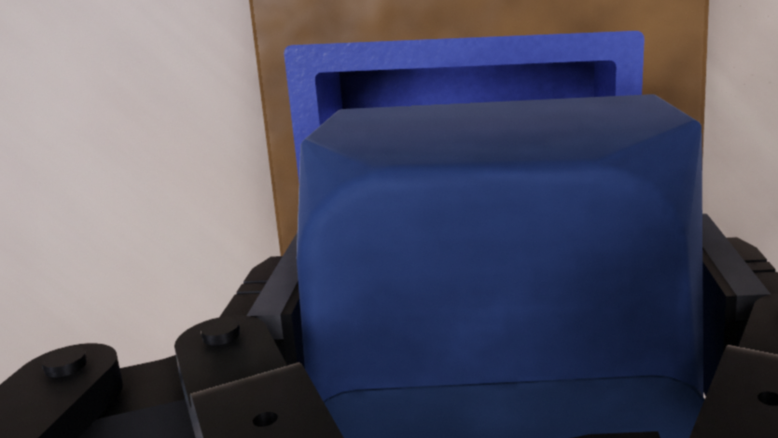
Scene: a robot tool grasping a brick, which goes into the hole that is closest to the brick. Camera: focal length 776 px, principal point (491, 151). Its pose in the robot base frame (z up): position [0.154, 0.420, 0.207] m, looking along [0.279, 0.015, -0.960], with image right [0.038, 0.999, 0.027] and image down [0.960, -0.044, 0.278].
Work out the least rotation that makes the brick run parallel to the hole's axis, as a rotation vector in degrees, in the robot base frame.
[-1, 4, 0]

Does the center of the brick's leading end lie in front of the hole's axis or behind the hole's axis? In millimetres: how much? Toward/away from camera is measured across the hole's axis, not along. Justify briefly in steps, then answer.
Leading end at (504, 257), hole at (472, 211)
Gap along the axis ≈ 18.6 mm
Pushed straight in, it lands at (500, 225)
Its miss has a component of 15.6 px away from the viewer
Scale that way ≈ 4.04 px/mm
Offset = 15.6 / 4.04 = 3.9 mm
=> 3.9 mm behind

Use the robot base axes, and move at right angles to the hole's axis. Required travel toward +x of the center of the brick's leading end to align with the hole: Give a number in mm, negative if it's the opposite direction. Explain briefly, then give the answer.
Move to the right ≈ -6.3 mm, along [-0.01, 1.00, 0.00]
Move away from the viewer ≈ -3.9 mm, along [1.00, 0.01, 0.00]
x: -6.3 × -0.01 + -3.9 × 1.0 = -3.8 mm
=> -3.8

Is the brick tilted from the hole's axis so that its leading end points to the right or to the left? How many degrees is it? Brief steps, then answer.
Leading end at (504, 257)
50 mm back along its center line: (513, 374)
If it were straight, that would be at (518, 396)
The difference has a component of 3.6 px to the left
At about 6.8 px/mm, that's 3.6 / 6.8 = 0.5 mm
Its back end leans asin(0.5 / 50) = 1° that way, so its leading end points to the right
=> 1° right

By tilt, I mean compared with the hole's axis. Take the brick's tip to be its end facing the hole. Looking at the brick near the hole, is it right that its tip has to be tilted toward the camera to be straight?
Yes

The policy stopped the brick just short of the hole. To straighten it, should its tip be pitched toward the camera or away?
Its tip should be pitched toward the camera.

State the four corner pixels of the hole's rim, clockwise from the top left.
(314, 72), (615, 59), (613, 334), (342, 347)

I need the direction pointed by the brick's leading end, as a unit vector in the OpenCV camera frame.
[-0.01, -0.21, 0.98]
